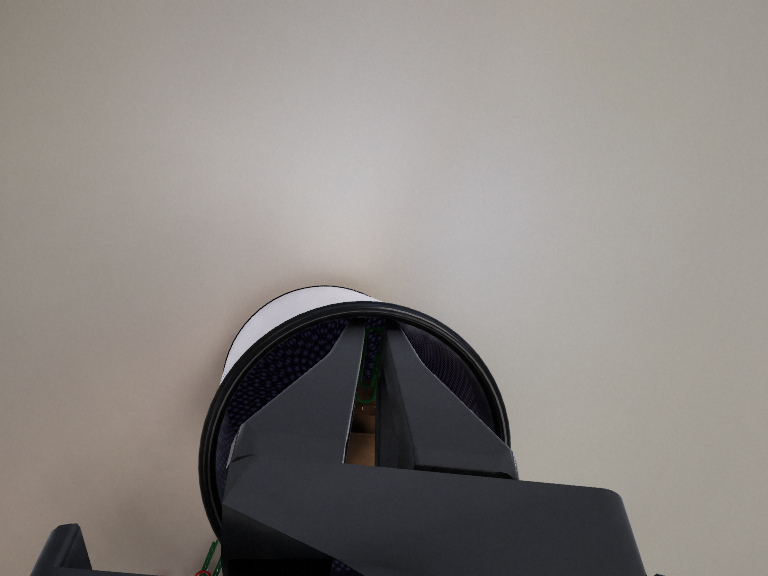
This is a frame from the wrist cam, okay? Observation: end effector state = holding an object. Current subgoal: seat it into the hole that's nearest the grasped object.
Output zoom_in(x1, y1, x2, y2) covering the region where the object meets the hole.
zoom_in(280, 290, 420, 430)
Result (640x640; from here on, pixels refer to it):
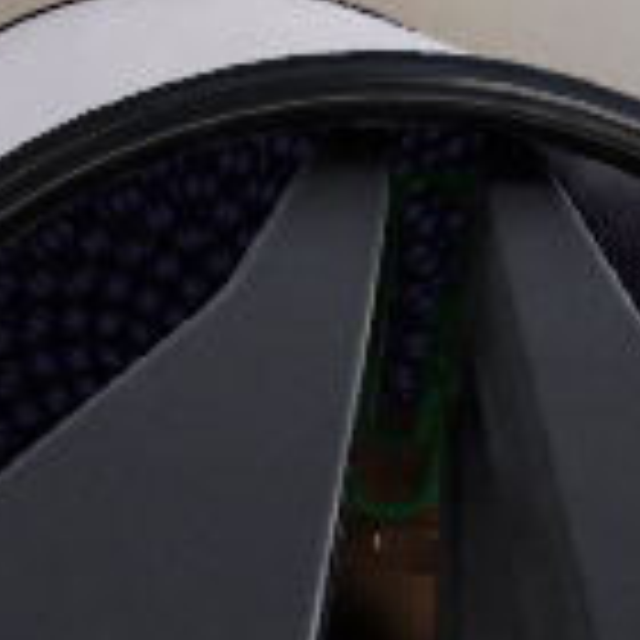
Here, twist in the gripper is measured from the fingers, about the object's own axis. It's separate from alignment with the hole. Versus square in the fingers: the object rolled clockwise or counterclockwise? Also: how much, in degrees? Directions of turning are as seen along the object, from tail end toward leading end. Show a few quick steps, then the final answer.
Across its leading end, its midline runs from (340, 511) to (423, 524)
Square in the fingers, that would run from (339, 513) to (424, 522)
So it's rolled about 6° clockwise
=> Clockwise, 6°
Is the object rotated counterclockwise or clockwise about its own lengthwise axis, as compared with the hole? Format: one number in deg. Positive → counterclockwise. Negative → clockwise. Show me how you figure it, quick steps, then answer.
Across its leading end, its midline runs from (340, 511) to (423, 524)
Matched to the hole, that would run from (339, 514) to (424, 521)
So it's rolled about 7° clockwise
=> -7
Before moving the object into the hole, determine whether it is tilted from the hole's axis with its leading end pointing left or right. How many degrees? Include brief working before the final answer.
Leading end at (381, 518)
20 mm back along its center line: (415, 264)
If it were straight, that would be at (408, 261)
The difference has a component of 6.8 px right
At about 15.21 px/mm, that's 6.8 / 15.21 = 0.4 mm
Its tail end leans asin(0.4 / 20) = 1° that way, so its leading end points left
=> Left, 1°
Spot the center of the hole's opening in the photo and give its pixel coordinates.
(457, 554)
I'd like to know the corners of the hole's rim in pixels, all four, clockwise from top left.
(372, 527), (539, 538), (543, 582), (372, 571)
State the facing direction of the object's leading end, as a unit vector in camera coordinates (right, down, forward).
[-0.12, 0.91, 0.40]
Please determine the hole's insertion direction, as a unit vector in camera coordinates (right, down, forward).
[-0.10, 0.91, 0.39]
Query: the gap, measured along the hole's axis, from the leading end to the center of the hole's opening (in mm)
2.4 mm
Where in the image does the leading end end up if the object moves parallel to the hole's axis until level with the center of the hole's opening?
(378, 547)
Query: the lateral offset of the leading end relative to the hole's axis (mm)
5.4 mm
